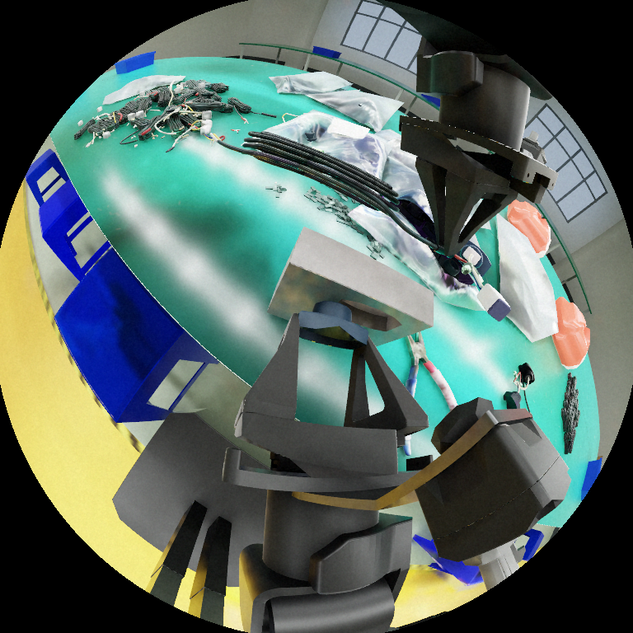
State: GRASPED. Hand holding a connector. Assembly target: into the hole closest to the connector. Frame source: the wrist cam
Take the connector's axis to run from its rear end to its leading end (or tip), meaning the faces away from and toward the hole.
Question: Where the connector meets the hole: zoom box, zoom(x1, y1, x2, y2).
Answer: zoom(220, 120, 490, 390)
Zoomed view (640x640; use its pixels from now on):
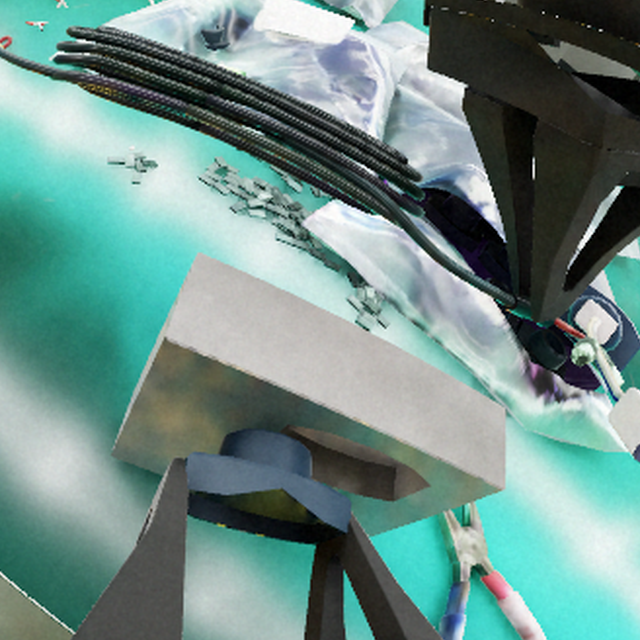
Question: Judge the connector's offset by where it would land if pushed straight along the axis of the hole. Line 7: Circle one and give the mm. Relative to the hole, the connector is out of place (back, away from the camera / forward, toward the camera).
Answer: Forward, toward the camera, 13.7 mm
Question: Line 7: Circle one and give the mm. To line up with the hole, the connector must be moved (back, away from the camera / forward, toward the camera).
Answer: Back, away from the camera, 13.7 mm
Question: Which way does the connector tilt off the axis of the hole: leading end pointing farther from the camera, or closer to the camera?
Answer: closer
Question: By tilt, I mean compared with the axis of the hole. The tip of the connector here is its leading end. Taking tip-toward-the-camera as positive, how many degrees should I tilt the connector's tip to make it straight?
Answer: -2 degrees
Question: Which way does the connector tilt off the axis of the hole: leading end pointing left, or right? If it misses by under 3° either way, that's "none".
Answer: left
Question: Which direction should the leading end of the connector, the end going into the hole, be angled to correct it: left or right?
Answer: right
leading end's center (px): (267, 446)
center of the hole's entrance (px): (346, 467)
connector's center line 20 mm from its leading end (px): (258, 508)
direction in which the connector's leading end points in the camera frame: [0.16, -0.91, 0.37]
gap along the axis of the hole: 4.6 mm
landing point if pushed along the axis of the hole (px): (270, 433)
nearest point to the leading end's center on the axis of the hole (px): (344, 480)
